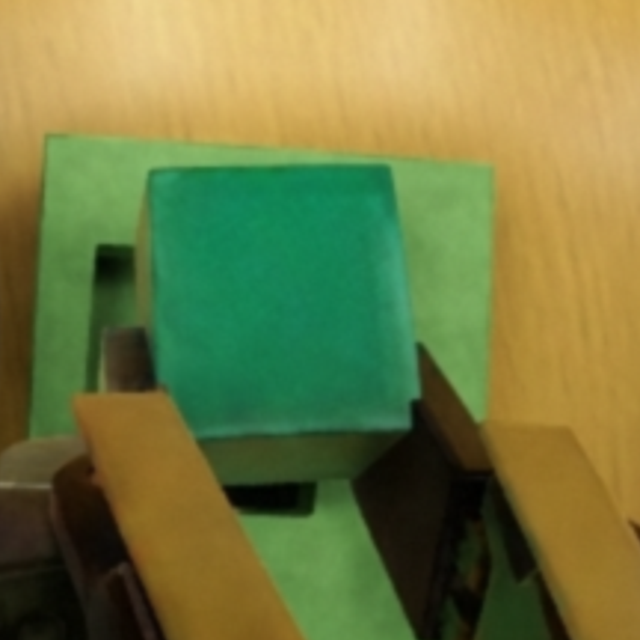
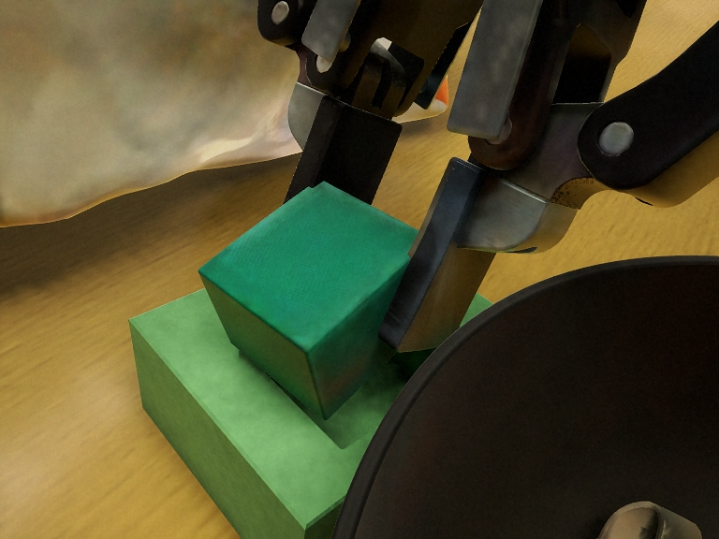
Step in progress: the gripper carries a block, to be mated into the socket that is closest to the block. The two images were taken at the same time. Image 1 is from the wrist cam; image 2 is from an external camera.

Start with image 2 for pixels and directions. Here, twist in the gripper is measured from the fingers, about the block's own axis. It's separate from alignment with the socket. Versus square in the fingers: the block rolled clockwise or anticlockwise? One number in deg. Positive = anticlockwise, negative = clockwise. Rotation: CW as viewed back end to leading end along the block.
+3

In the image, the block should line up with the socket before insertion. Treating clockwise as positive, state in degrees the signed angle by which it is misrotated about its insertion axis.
-5°

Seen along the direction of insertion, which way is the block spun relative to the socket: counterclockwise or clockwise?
It's spun counterclockwise.

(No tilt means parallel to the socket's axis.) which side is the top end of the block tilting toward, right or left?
left

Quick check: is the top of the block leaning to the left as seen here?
Yes.

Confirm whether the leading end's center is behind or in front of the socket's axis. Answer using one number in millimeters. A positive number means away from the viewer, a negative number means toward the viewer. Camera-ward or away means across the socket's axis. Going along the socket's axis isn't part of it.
+1.5

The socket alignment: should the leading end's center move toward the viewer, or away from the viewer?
Toward

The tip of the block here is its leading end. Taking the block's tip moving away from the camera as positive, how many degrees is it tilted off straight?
11°

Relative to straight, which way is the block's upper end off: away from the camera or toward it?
Its upper end is off toward the camera.
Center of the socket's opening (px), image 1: [205, 381]
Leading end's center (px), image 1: [251, 359]
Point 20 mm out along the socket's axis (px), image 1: [220, 377]
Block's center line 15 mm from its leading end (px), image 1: [268, 322]
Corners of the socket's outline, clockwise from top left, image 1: [92, 242], [329, 257], [315, 519], [76, 507]
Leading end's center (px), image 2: [332, 329]
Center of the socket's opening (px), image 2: [355, 360]
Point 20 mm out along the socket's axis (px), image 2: [365, 292]
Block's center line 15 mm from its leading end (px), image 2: [322, 284]
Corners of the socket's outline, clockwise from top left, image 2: [244, 351], [364, 290], [463, 368], [343, 452]
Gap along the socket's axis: 7.1 mm
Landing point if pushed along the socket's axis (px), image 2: [329, 351]
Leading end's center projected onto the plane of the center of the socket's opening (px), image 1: [244, 361]

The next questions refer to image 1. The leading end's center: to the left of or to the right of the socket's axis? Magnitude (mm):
5.6 mm right

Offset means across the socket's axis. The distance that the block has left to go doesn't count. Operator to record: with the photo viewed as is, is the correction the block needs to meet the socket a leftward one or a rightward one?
Leftward

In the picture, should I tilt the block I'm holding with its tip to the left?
No

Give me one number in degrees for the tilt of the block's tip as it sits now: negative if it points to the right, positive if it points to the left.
+2°
